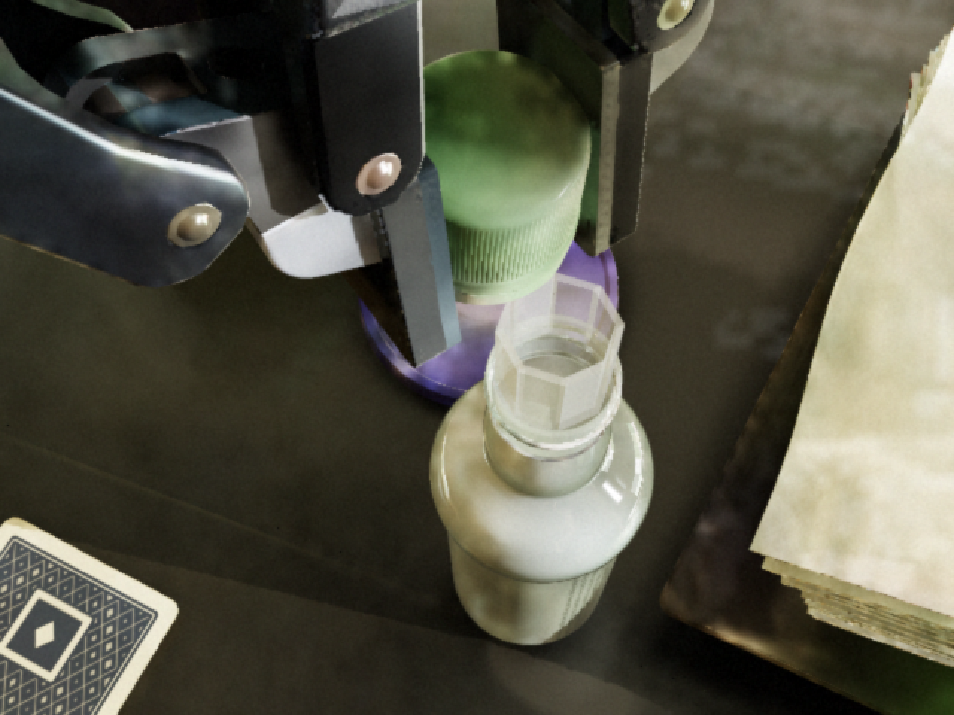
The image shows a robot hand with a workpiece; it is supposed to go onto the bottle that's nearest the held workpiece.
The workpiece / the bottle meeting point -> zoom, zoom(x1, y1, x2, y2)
zoom(200, 20, 670, 490)
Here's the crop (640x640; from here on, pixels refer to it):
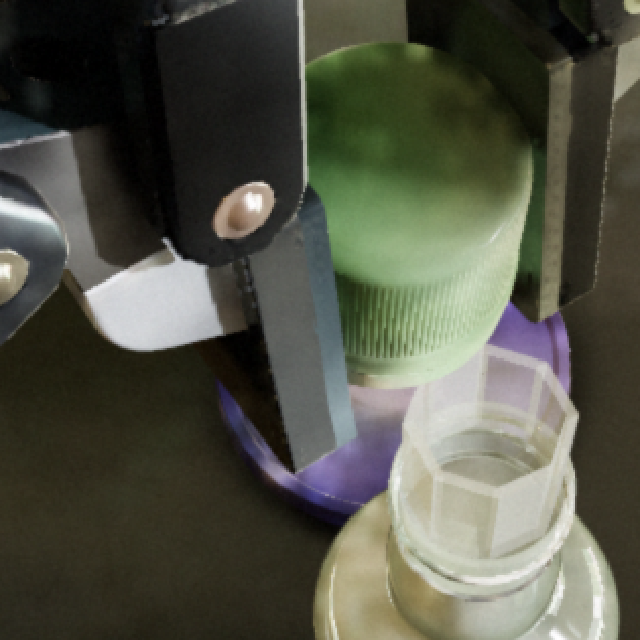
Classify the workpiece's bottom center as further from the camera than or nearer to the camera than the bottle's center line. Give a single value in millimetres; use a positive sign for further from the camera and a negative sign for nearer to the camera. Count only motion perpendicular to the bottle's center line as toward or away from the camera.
1.3
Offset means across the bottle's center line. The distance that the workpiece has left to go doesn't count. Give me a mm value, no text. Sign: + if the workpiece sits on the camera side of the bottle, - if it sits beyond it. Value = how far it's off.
-1.3
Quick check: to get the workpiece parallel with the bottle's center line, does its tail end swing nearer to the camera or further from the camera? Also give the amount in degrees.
Further, 4°
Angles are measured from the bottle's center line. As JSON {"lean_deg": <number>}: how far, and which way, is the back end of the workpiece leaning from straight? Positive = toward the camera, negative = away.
{"lean_deg": 4}
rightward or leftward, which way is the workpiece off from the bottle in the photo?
leftward
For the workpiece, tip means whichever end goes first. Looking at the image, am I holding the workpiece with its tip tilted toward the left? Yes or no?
Yes
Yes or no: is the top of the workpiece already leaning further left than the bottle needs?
no
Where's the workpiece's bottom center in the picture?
(384, 279)
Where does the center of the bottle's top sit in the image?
(490, 419)
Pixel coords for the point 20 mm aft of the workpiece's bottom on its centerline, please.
(390, 169)
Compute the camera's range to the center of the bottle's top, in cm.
17.0 cm
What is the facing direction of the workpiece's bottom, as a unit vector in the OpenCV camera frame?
[-0.02, 0.37, 0.93]
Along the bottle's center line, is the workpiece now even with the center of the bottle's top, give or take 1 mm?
No
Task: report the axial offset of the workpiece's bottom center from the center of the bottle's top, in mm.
27.3 mm
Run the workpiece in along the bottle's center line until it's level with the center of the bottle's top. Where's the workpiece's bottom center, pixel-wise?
(385, 403)
